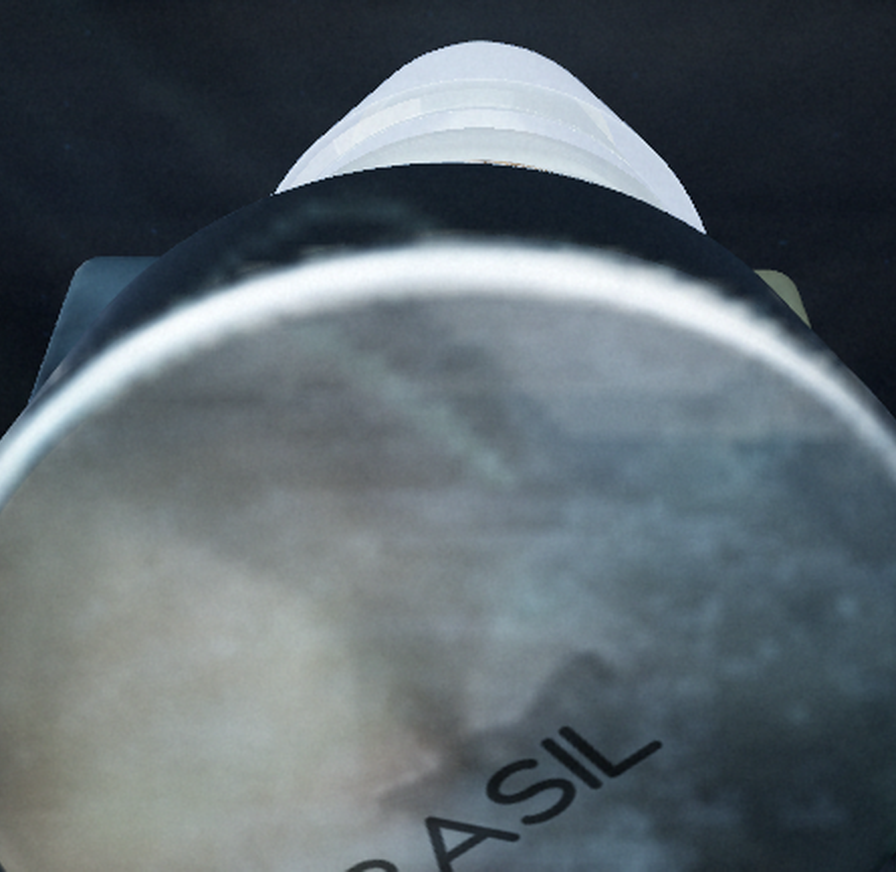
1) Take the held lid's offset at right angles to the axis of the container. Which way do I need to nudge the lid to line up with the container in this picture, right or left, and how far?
Right, 1.6 mm
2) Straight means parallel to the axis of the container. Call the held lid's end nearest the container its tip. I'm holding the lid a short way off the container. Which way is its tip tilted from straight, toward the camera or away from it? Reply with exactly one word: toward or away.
toward
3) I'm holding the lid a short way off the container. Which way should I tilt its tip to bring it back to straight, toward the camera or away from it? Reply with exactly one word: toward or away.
away
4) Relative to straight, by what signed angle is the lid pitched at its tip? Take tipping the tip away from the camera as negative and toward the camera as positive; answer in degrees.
+3°
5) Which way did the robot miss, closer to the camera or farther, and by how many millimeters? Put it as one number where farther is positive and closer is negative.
+0.7 mm
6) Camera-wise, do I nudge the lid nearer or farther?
nearer
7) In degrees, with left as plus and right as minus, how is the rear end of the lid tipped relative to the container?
-3°
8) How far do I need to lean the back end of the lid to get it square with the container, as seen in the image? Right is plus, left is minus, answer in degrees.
-3°
